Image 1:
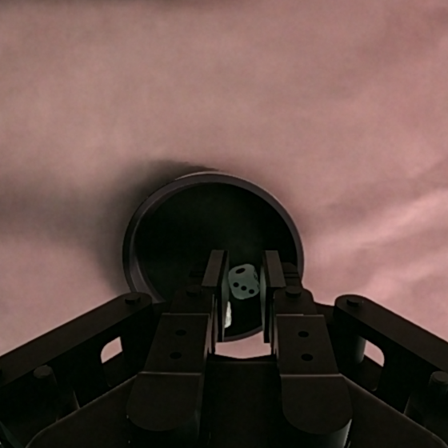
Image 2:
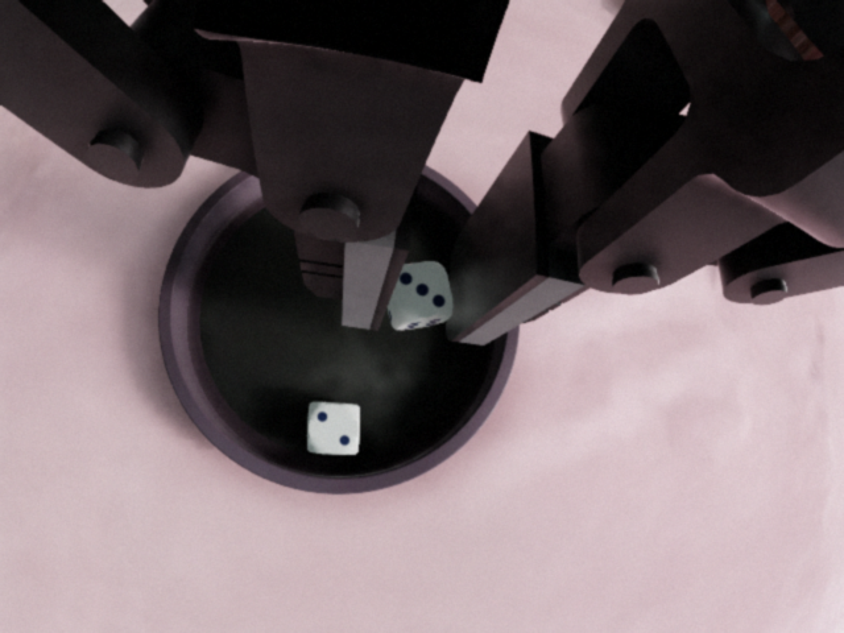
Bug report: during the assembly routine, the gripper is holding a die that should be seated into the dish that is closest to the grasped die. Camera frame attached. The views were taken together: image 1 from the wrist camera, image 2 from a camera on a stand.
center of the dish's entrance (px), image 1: (211, 266)
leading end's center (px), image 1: (244, 275)
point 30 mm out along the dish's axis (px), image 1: (203, 298)
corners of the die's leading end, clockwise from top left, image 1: (228, 267), (252, 261), (259, 282), (236, 288)
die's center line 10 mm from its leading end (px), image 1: (243, 287)
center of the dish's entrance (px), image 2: (339, 295)
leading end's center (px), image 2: (412, 302)
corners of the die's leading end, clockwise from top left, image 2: (382, 281), (432, 274), (443, 324), (391, 333)
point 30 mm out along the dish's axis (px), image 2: (341, 230)
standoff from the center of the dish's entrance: 6.0 mm
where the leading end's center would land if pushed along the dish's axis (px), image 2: (407, 311)
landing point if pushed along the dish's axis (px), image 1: (244, 269)
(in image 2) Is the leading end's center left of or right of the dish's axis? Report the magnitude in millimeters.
right, 15.0 mm
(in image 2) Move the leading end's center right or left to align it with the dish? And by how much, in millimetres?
left, 15.0 mm
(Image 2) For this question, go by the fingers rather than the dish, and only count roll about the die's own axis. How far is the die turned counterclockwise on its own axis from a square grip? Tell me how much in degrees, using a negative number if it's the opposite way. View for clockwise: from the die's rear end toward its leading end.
18
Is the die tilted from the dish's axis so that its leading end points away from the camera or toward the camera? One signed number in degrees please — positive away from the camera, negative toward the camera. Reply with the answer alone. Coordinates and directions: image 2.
5
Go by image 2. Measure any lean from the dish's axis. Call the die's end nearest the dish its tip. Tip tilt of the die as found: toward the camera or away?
As found, the tip is tilted 5° away from the camera.
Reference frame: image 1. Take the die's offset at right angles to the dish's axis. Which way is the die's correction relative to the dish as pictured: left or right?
Left
